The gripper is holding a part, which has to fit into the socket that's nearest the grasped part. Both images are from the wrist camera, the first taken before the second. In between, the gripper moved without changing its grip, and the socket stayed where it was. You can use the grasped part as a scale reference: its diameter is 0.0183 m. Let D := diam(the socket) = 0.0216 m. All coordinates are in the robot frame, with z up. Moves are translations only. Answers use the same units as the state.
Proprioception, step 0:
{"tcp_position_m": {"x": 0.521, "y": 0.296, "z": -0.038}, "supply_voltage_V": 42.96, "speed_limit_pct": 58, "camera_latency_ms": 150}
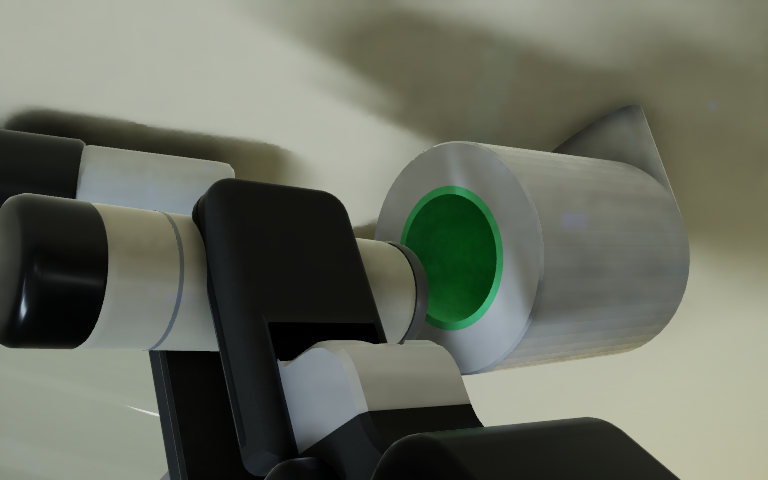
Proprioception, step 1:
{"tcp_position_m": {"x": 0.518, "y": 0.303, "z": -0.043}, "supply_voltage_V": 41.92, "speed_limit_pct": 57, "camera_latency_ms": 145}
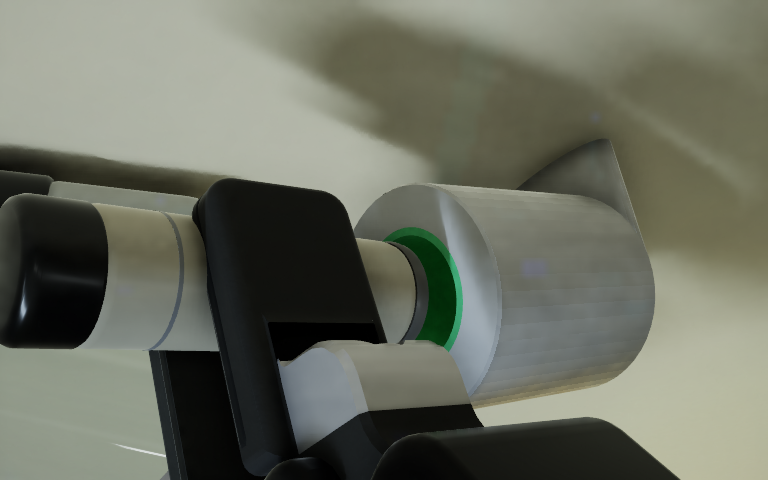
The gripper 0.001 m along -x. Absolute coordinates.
{"x": 0.517, "y": 0.303, "z": -0.043}
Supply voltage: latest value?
41.92 V
